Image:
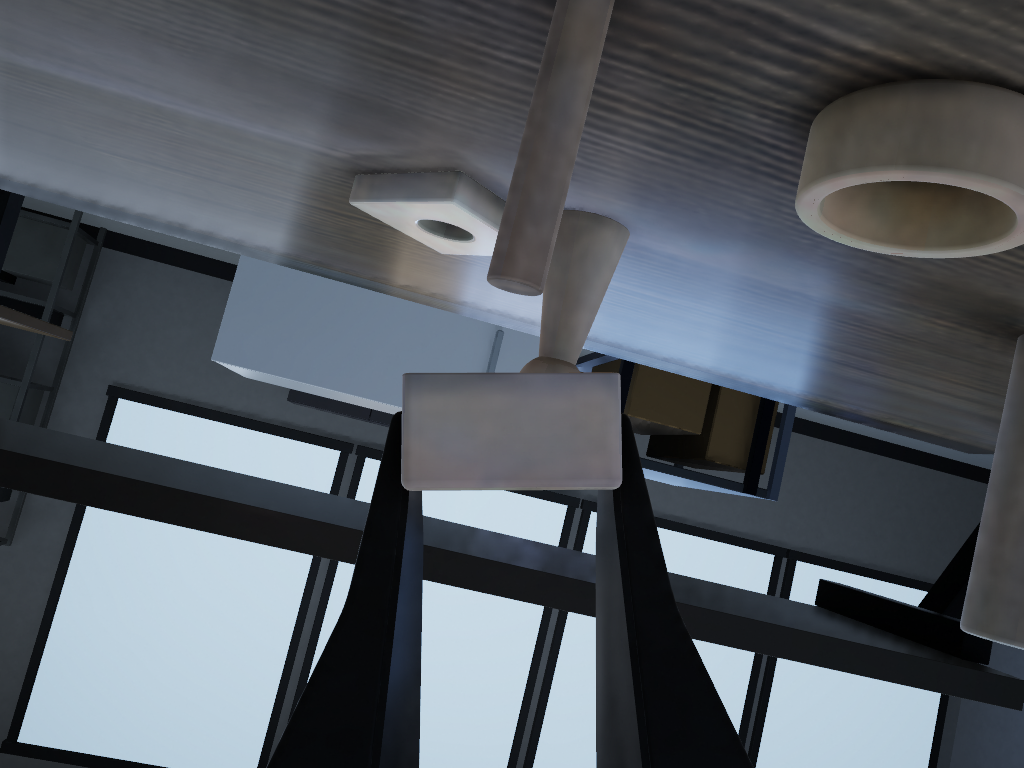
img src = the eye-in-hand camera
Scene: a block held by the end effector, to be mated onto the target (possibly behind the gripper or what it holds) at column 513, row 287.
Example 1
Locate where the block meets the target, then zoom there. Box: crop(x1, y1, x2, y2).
crop(320, 180, 680, 540)
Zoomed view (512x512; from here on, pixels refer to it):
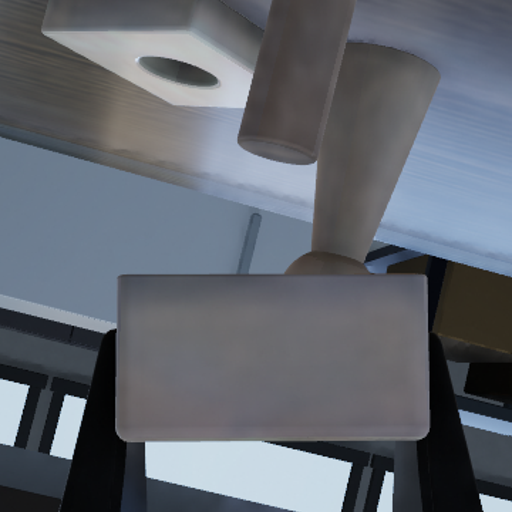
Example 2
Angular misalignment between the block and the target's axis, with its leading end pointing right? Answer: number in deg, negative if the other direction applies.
-14
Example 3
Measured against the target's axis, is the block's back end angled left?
No
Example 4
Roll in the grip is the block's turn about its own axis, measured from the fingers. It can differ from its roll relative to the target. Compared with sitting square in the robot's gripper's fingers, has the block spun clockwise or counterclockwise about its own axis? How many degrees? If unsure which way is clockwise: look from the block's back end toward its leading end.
1 degree clockwise
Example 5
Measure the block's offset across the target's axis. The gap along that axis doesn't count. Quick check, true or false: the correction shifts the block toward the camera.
True
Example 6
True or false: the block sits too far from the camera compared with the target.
True
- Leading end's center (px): (270, 288)
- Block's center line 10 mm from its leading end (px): (271, 382)
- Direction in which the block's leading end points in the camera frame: [-0.01, -1.00, 0.10]
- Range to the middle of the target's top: 12.2 cm
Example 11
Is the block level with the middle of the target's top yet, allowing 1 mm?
No
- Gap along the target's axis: 13 mm
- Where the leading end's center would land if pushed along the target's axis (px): (300, 168)
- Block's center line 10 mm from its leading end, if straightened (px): (248, 379)
